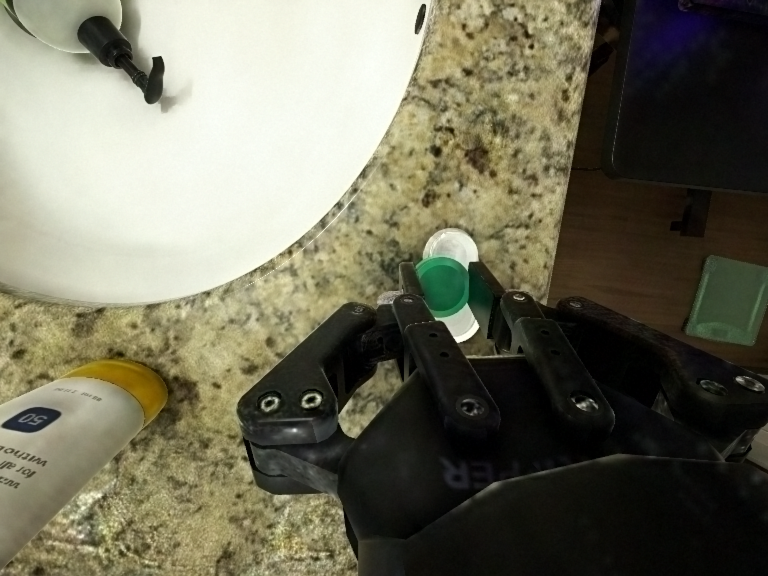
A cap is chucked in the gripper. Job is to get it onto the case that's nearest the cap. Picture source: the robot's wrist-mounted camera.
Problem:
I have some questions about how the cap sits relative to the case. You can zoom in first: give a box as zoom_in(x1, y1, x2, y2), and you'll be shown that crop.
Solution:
zoom_in(350, 190, 530, 370)
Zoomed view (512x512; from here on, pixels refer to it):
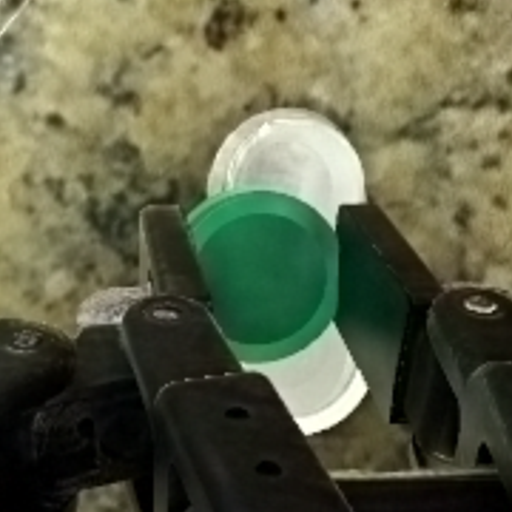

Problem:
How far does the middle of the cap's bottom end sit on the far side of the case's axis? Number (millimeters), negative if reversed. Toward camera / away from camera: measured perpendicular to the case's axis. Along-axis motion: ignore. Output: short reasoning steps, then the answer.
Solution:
Leading end at [249, 269], case at [298, 190]
Gap along the axis ≈ 9.3 mm
Pushed straight on, it lands at [235, 262]
Its miss has a component of 39.0 px closer to the camera
Scale that way ≈ 4.99 px/mm
Offset = 39.0 / 4.99 = 7.8 mm
=> -7.8

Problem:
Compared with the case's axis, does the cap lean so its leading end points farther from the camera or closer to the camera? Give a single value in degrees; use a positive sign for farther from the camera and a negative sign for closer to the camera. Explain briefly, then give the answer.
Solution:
Leading end at [249, 269]
10 mm back along its center line: [260, 281]
If it were straight, that would be at [266, 277]
The difference has a component of 4.7 px closer to the camera
At about 5.53 px/mm, that's 4.7 / 5.53 = 0.8 mm
Its rear end leans asin(0.8 / 10) = 5° that way, so its leading end points farther from the camera
=> 5
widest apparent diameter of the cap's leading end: 170 px
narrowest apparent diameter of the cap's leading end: 162 px
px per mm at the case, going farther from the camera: 5.0
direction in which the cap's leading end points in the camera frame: [-0.04, -0.21, 0.98]
